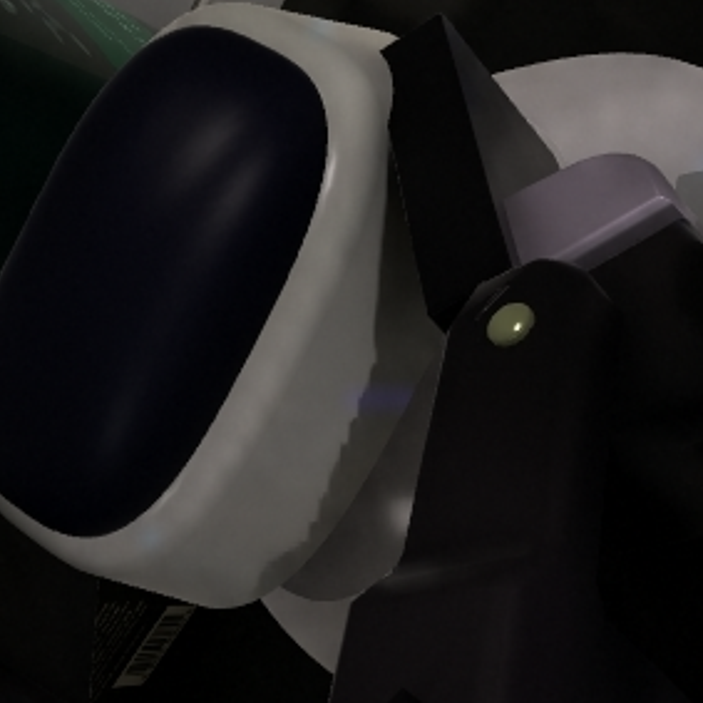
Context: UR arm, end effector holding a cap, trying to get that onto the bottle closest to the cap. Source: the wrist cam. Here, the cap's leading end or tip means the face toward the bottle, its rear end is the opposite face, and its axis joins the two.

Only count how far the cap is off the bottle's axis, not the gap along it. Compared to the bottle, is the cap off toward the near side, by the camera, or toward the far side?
Toward the near side, 2.0 mm.

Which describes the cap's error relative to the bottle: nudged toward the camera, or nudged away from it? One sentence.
It's nudged toward the camera.

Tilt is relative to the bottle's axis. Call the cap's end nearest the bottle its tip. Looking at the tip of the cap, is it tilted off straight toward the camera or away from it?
Away

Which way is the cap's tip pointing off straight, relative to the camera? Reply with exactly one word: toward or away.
away

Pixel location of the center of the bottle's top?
(380, 344)

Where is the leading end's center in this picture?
(282, 316)

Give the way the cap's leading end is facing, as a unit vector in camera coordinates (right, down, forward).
[0.45, 0.14, 0.88]

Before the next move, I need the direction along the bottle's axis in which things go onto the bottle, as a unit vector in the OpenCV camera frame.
[0.49, 0.17, 0.86]

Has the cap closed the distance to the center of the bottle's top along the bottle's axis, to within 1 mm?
no

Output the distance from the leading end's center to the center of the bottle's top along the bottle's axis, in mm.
26.4

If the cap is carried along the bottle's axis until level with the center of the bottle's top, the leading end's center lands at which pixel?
(396, 348)

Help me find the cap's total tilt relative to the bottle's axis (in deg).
3
